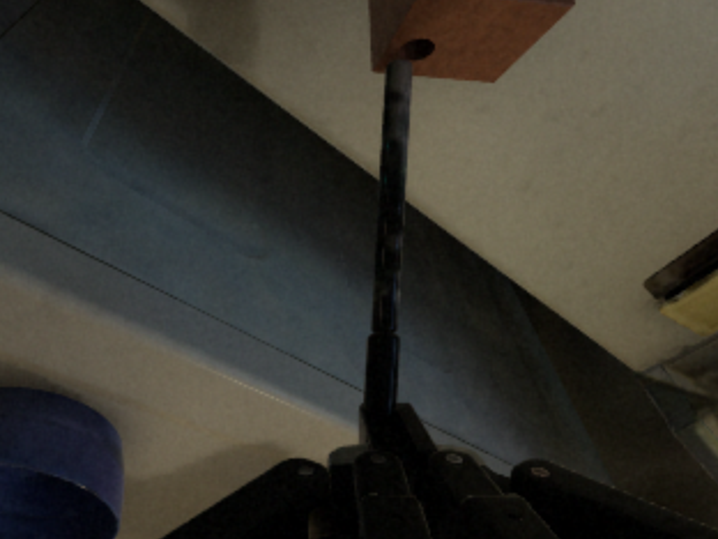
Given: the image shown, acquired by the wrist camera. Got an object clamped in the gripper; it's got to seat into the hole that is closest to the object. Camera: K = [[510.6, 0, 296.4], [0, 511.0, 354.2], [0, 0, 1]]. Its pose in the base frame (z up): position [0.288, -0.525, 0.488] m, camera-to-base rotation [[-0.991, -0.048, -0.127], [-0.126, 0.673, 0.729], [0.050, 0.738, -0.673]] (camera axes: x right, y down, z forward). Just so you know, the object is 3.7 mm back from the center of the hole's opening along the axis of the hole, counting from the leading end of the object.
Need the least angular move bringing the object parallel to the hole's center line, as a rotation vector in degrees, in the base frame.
[5, -3, 3]
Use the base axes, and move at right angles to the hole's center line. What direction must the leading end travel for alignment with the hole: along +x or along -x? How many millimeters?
-x, 5.1 mm
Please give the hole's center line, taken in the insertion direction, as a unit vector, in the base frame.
[0.08, -0.65, -0.76]
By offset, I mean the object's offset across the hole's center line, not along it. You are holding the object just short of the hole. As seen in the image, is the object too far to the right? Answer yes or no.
No
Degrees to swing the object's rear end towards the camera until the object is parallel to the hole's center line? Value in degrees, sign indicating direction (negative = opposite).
3
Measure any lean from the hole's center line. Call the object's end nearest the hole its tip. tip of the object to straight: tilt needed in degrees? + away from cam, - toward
+3°
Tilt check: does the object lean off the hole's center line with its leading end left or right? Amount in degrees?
right, 6°
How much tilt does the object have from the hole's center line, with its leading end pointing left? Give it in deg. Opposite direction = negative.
-6
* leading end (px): x=399, y=63
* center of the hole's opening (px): x=416, y=50
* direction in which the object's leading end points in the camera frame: [0.05, -1.00, -0.05]
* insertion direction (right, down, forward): [-0.04, -1.00, 0.03]
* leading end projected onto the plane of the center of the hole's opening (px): x=398, y=52
